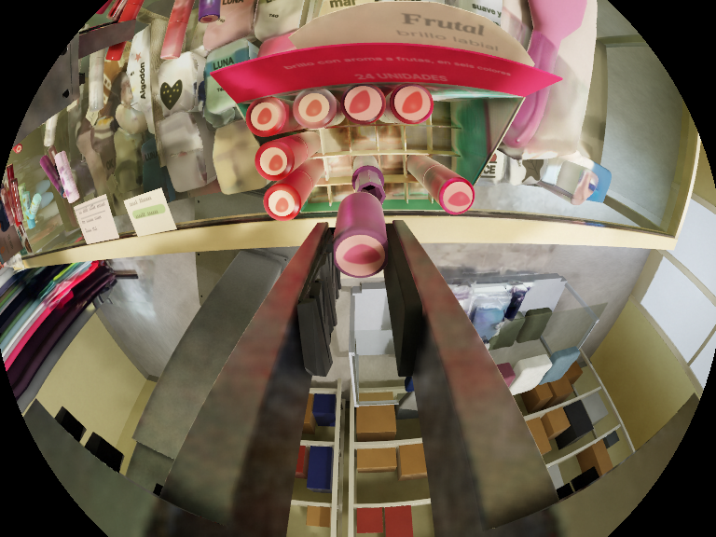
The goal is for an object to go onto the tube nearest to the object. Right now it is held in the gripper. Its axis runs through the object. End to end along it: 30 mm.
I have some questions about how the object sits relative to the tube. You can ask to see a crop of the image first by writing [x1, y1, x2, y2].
[290, 170, 410, 290]
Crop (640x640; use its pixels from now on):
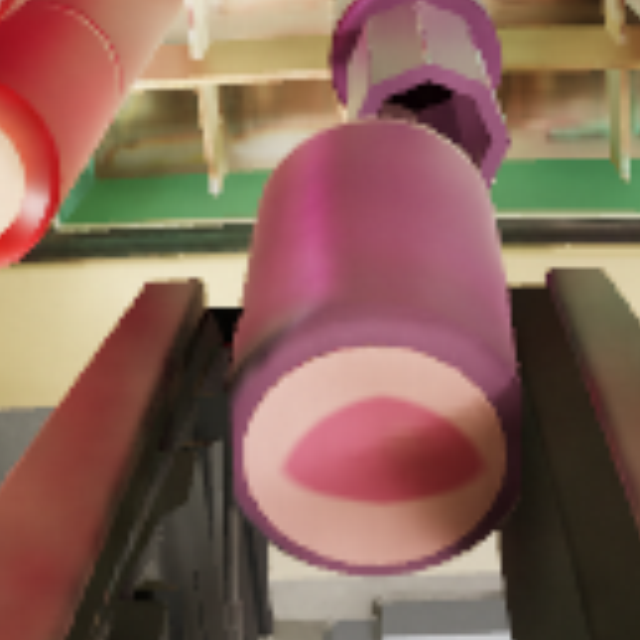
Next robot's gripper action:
Swing the object's back end 4° closer to the camera, pivoting on its leading end. Move the object 4.6 mm right and 2.4 mm closer to the camera. Then guide it straight on.
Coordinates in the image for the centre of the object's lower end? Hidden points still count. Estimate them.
x=375, y=226
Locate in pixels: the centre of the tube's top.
x=429, y=141
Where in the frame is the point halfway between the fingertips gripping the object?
x=378, y=423
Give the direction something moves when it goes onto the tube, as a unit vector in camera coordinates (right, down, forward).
[0.00, -0.55, 0.84]
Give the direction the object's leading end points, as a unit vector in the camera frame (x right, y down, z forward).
[0.01, -0.60, 0.80]
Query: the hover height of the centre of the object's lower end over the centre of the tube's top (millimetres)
11.8
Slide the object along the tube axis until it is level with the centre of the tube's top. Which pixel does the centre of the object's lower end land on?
x=374, y=175
